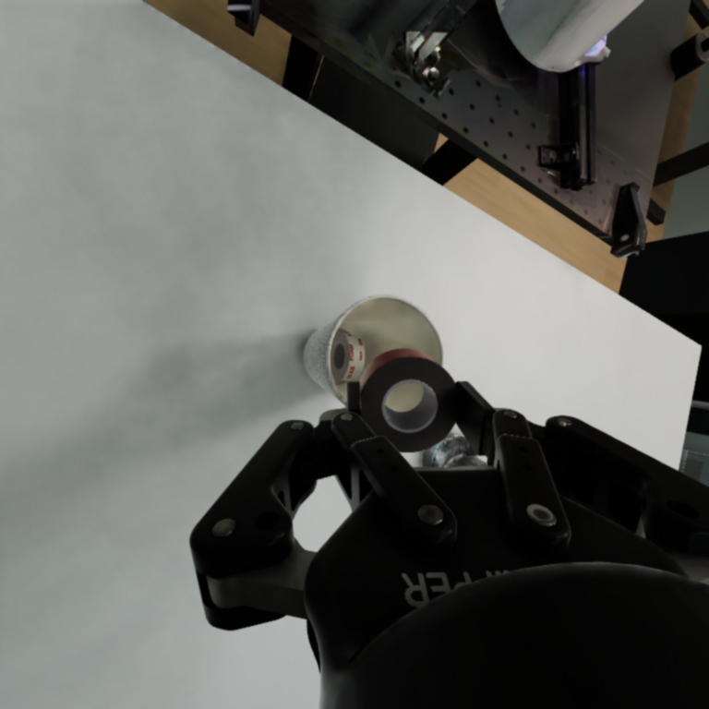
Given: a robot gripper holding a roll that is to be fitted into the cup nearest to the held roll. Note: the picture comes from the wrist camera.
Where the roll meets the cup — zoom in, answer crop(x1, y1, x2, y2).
crop(250, 240, 570, 560)
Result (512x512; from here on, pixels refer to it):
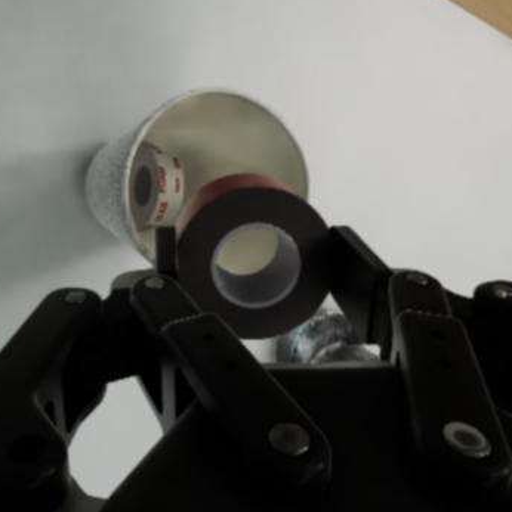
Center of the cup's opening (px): (223, 190)
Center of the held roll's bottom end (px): (244, 242)
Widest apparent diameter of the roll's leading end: 142 px
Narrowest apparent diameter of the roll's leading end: 134 px
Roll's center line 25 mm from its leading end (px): (256, 266)
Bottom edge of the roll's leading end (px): (231, 308)
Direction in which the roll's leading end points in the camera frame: [-0.01, -0.19, 0.98]
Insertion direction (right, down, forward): [-0.36, -0.01, 0.93]
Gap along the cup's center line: 24.2 mm
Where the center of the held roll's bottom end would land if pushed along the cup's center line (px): (215, 236)
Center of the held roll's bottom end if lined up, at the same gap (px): (253, 192)

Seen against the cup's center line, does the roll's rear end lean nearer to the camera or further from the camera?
Nearer

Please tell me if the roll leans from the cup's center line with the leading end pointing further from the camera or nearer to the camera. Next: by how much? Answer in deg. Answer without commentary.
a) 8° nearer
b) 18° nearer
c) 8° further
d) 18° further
d

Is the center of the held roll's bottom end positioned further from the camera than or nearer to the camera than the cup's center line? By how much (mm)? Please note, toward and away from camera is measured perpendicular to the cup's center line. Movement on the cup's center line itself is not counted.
Nearer, 1.1 mm

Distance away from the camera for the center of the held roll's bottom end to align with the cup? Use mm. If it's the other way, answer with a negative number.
+1.1

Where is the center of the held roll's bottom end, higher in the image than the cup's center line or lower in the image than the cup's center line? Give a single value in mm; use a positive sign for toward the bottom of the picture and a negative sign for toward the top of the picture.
+19.3

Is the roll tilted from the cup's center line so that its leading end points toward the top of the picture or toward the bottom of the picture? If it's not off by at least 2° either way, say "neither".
Up
